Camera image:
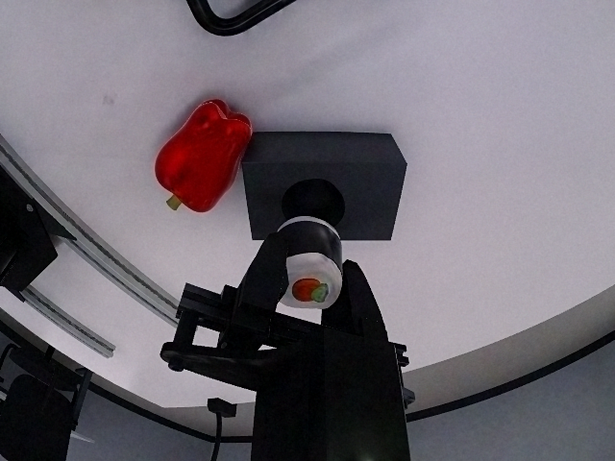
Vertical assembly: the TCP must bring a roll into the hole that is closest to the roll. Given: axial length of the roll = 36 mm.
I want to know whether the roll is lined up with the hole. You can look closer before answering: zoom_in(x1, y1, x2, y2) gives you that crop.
zoom_in(210, 120, 430, 340)
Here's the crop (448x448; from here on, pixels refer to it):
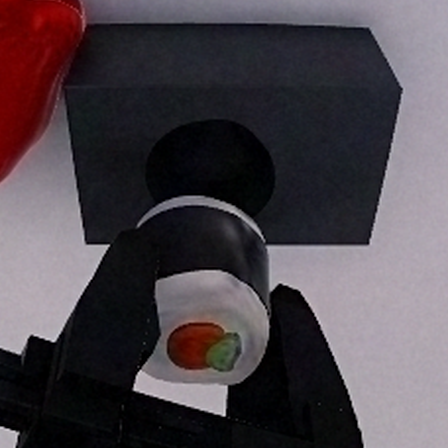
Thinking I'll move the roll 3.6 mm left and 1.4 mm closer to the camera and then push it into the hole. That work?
No. That move goes the wrong way. Shift the roll 3.6 mm right and 1.4 mm closer to the camera. Then push it straight in.
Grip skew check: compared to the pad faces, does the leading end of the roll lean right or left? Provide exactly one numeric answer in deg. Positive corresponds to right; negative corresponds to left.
0
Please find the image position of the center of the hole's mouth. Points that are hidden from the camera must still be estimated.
[212, 177]
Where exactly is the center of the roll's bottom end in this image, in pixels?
[199, 245]
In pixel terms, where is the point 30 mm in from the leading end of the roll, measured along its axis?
[199, 338]
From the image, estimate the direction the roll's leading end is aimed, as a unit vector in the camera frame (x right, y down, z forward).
[0.01, -0.65, 0.76]
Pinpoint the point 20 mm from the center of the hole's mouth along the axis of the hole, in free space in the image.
[213, 223]
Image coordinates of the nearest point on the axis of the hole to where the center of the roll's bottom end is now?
[214, 241]
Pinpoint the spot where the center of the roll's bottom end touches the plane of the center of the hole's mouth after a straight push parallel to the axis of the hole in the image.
[199, 181]
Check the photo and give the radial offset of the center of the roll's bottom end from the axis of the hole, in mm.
3.9 mm
